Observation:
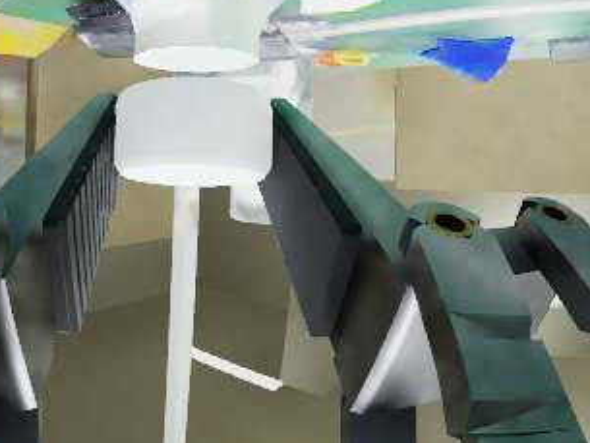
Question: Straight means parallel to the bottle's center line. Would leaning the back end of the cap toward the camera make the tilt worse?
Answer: Yes
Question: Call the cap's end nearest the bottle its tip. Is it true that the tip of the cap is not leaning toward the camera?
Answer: Yes
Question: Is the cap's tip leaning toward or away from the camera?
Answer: It's leaning away from the camera.
